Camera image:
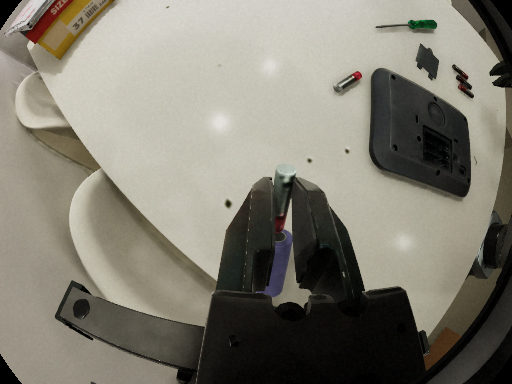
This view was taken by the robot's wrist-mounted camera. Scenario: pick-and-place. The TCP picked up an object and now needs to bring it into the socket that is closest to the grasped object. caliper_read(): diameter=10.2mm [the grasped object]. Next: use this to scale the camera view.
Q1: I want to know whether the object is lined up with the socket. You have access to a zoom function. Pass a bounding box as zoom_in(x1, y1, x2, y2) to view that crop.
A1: zoom_in(220, 170, 320, 270)
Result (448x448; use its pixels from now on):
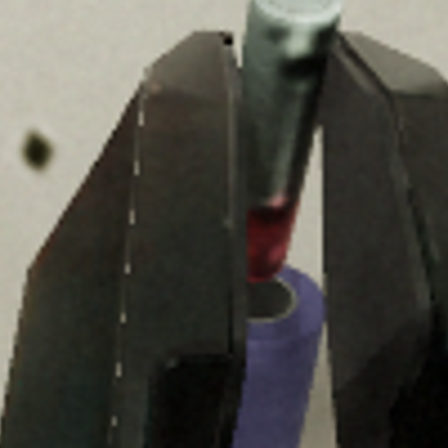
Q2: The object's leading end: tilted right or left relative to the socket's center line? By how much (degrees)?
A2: left, 2°
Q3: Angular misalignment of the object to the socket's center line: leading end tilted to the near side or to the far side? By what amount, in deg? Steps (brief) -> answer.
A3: If it were straight, the object would be seen about 58° from end-on
It's seen about 41° from end-on
Its rear end leans 58 - 41 = 17° to the near side, so its leading end points to the far side
So: far side, 17°
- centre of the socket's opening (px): (250, 295)
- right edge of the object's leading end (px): (283, 267)
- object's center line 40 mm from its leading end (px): (292, 25)
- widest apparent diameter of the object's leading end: 72 px
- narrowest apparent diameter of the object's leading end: 54 px
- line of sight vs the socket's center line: 56°
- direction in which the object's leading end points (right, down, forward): [-0.06, 0.77, 0.64]
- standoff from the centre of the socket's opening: 5.6 mm
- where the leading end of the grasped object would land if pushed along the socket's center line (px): (243, 295)
